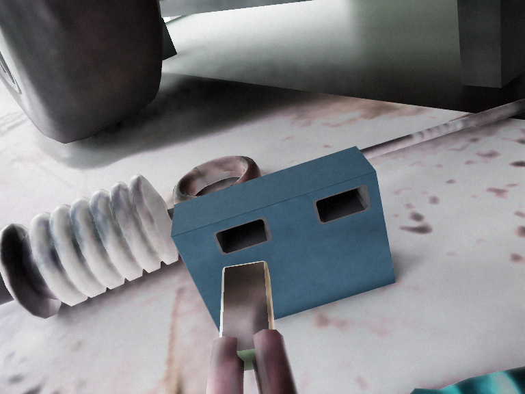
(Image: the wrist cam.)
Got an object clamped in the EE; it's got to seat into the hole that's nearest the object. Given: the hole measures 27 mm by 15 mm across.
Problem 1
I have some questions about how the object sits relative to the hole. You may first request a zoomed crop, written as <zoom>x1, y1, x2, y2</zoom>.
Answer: <zoom>110, 164, 340, 394</zoom>
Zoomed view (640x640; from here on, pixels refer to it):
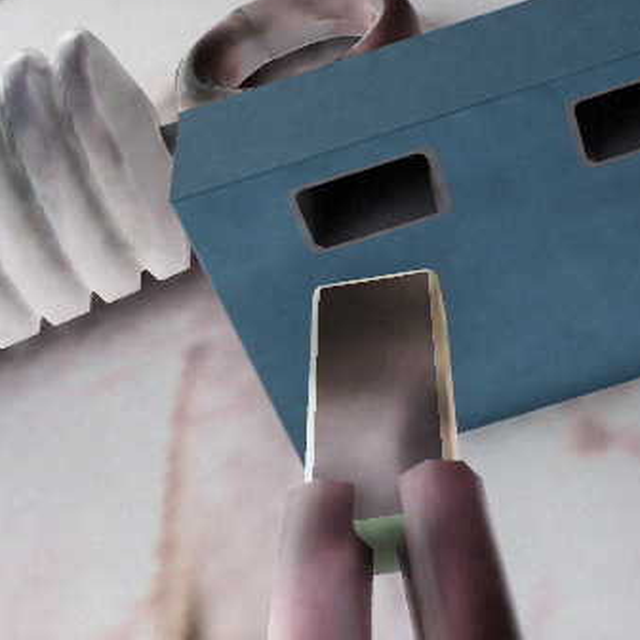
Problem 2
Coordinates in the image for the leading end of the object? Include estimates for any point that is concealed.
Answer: x=374, y=297
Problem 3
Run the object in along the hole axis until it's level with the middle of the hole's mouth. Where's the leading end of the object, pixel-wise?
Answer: x=362, y=207
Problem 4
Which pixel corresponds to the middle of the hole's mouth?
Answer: x=370, y=201
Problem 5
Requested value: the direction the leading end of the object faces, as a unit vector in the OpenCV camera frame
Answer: [-0.13, -0.52, 0.84]
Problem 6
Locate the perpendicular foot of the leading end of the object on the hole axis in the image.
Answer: x=383, y=291
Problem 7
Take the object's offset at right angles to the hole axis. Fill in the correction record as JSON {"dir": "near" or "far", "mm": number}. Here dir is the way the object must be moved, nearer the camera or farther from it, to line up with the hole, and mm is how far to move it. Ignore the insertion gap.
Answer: {"dir": "near", "mm": 1.2}
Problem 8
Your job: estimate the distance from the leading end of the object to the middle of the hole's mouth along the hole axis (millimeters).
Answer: 27.8
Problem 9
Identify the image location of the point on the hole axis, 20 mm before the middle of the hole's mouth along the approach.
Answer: x=379, y=264
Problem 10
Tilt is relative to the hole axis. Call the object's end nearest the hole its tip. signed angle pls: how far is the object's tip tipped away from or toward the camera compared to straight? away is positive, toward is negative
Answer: -2°
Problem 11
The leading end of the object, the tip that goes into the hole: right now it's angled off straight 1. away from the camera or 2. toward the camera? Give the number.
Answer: 2
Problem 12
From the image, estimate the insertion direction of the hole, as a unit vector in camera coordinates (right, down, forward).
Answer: [-0.12, -0.49, 0.86]
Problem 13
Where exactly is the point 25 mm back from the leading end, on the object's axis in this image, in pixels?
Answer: x=389, y=402
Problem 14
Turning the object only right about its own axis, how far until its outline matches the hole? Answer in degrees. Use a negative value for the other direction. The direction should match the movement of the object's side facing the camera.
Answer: -7
